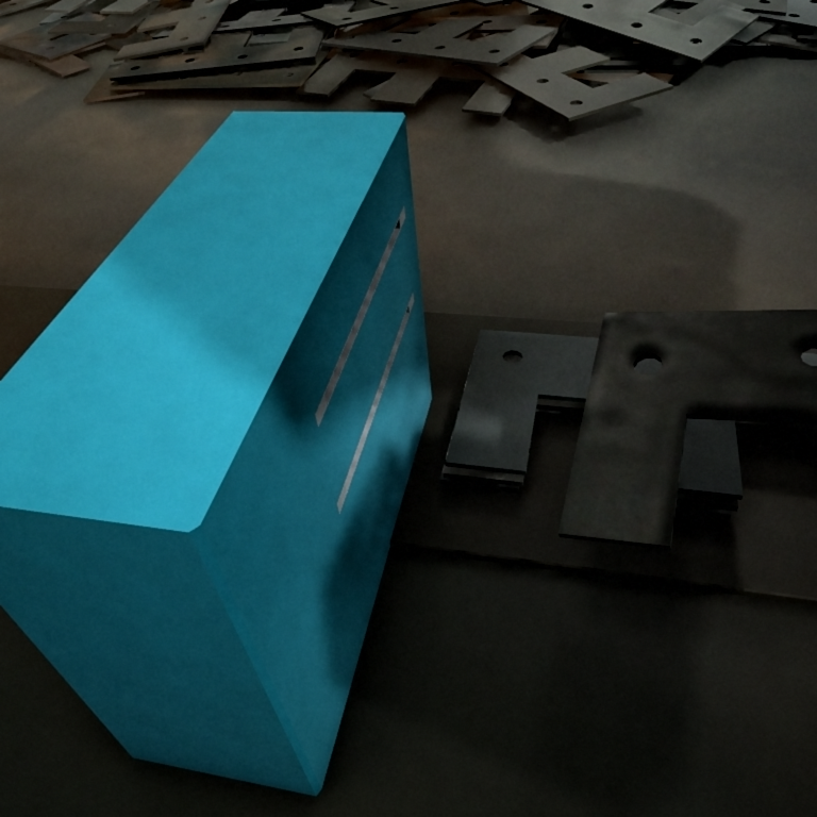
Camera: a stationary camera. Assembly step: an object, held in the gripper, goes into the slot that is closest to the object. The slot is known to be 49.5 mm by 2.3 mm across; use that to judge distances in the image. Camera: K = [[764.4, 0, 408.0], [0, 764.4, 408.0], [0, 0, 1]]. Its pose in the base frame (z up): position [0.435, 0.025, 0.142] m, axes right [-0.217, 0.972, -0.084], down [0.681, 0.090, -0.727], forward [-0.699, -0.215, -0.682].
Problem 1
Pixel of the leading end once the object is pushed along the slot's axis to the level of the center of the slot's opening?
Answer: (383, 397)
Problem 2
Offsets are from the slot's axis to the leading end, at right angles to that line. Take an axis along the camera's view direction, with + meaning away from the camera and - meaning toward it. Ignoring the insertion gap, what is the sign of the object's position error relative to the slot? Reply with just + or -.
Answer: +
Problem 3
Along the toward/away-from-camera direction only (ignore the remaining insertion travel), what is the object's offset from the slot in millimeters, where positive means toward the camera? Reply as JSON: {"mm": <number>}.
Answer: {"mm": -3}
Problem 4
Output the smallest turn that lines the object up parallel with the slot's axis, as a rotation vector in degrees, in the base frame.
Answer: [-12, 0, 8]
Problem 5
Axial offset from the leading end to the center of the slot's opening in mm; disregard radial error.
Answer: 38 mm
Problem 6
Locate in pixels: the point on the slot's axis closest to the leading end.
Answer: (584, 405)
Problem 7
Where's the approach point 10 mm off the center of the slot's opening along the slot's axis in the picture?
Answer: (432, 392)
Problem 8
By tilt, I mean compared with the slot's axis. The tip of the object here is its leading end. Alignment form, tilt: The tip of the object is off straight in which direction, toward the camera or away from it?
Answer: The tip is off straight by 14° away from the camera.
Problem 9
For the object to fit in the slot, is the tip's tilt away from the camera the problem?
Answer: Yes
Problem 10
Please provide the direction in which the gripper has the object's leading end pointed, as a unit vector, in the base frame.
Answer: [-0.14, -0.97, -0.20]
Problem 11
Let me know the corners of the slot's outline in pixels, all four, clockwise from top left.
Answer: (408, 304), (409, 312), (346, 492), (344, 483)
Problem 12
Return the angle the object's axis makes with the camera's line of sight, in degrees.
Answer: 77 degrees
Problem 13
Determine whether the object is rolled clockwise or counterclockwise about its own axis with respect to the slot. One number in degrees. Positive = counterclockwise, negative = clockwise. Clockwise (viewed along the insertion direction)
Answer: 11
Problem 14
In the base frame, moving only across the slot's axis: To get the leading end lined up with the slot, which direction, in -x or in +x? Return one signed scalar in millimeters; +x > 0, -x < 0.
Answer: 1
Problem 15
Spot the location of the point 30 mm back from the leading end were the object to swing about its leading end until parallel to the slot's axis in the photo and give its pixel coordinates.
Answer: (760, 431)
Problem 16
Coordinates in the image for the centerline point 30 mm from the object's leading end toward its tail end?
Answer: (765, 423)
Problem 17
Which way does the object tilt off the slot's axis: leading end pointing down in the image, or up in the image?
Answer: down
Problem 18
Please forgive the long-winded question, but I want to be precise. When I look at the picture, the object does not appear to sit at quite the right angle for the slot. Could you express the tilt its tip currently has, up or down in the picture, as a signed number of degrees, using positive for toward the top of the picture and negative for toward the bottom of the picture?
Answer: -3°
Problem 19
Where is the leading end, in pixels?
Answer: (583, 415)
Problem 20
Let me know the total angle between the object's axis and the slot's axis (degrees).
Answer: 14 degrees
